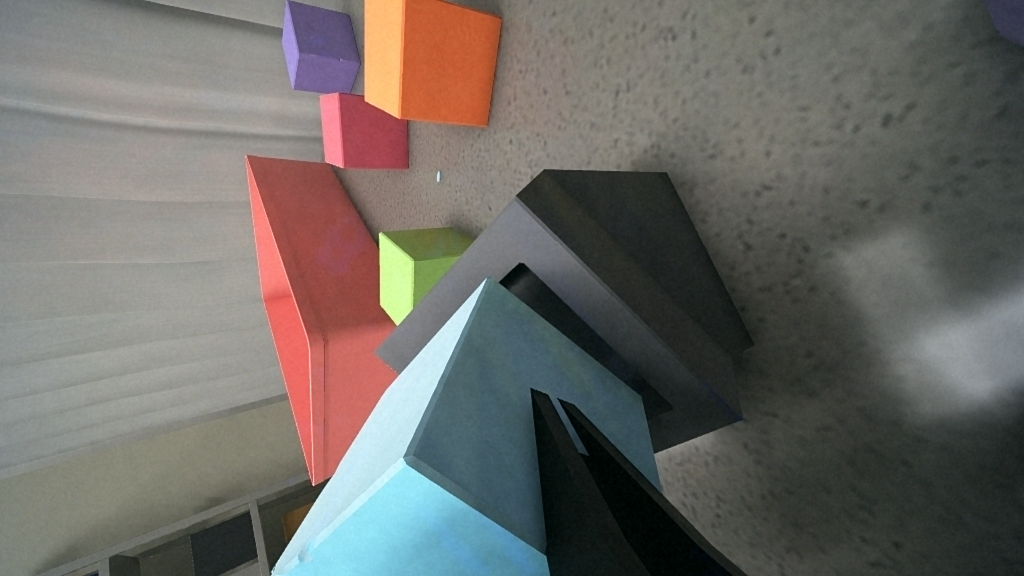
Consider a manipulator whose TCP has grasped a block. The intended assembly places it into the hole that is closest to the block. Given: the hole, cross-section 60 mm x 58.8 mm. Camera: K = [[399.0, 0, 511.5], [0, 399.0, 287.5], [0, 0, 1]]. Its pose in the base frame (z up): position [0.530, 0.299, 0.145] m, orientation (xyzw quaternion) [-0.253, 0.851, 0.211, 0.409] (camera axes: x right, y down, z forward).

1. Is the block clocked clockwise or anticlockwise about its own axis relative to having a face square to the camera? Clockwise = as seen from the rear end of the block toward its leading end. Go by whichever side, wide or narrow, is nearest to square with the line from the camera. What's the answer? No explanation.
clockwise
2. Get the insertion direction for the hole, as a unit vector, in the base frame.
[0.60, 0.00, -0.80]
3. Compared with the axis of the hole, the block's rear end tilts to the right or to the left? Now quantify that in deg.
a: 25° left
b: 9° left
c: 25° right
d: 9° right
d
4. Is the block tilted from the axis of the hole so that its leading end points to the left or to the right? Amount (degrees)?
left, 9°
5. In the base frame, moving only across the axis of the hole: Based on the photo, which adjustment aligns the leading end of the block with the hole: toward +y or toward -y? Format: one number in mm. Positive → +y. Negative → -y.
0.0
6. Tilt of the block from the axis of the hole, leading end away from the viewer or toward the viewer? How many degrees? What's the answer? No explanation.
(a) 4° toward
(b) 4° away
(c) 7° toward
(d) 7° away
d
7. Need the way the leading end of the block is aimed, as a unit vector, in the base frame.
[0.71, 0.13, -0.69]
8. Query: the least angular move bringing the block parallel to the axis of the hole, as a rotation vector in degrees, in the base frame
[-6, 9, -4]
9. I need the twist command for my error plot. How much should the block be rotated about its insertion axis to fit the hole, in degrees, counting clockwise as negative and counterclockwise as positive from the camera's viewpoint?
-2°
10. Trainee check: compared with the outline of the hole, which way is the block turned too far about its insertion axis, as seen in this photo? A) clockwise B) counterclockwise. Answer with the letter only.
B
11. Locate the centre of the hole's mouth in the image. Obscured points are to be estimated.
[531, 381]
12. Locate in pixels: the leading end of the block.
[507, 393]
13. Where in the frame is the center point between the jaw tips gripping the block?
[476, 438]
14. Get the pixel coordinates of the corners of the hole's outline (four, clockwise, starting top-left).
[415, 360], [521, 260], [675, 408], [538, 469]
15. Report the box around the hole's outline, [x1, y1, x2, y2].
[415, 260, 675, 469]
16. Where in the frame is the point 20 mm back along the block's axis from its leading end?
[495, 445]
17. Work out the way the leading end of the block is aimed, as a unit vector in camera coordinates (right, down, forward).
[0.14, -0.44, 0.89]
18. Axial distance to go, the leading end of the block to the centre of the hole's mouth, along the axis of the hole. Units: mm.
8.3 mm
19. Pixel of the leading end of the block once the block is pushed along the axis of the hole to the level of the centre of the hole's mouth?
[516, 374]
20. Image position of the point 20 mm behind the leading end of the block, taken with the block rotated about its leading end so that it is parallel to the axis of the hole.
[481, 447]
